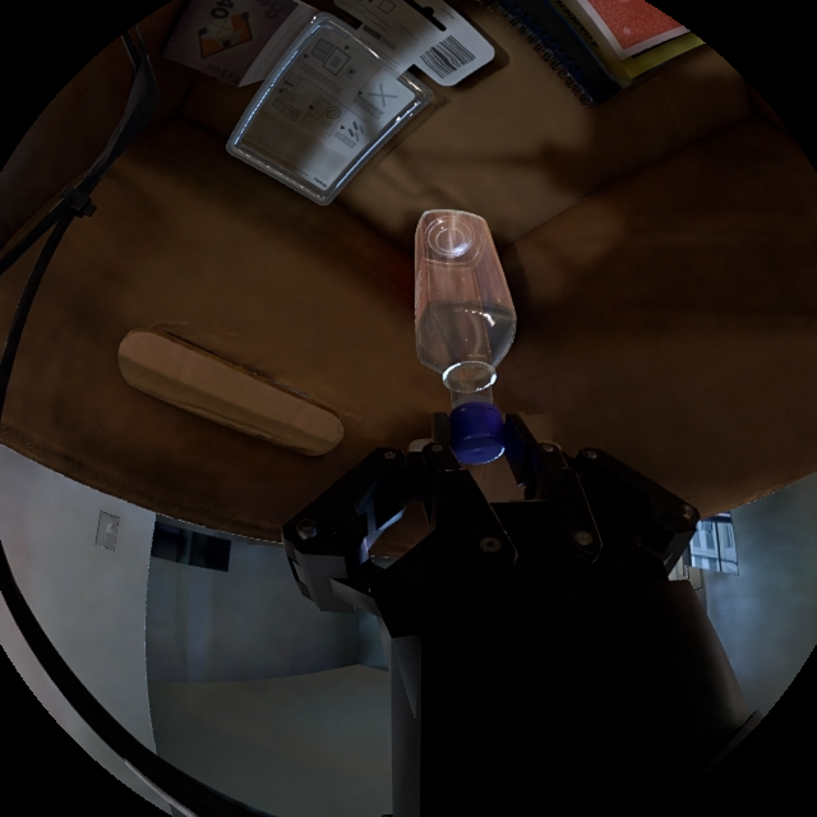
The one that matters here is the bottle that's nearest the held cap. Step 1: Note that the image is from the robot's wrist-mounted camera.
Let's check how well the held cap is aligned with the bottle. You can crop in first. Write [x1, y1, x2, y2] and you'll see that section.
[410, 350, 540, 480]
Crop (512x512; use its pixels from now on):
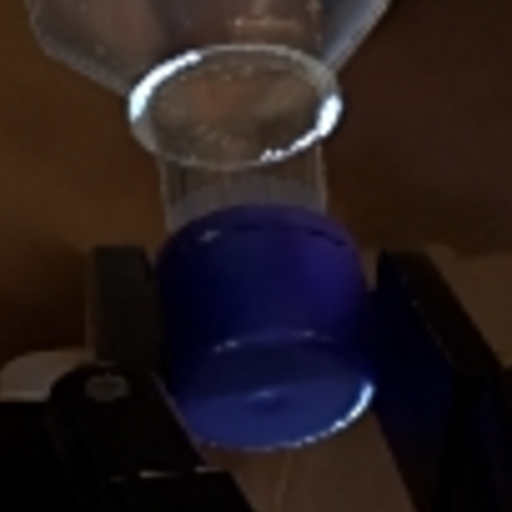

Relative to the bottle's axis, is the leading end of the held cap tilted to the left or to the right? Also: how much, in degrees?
0.6 degrees left

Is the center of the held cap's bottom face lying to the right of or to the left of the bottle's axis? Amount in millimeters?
0.4 mm right

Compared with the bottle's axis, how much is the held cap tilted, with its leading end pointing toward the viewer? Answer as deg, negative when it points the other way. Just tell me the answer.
-11.1

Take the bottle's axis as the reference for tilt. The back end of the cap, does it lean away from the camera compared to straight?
No
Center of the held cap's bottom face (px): (254, 268)
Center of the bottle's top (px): (246, 218)
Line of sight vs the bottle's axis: 61.4 degrees
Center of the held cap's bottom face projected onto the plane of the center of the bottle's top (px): (248, 217)
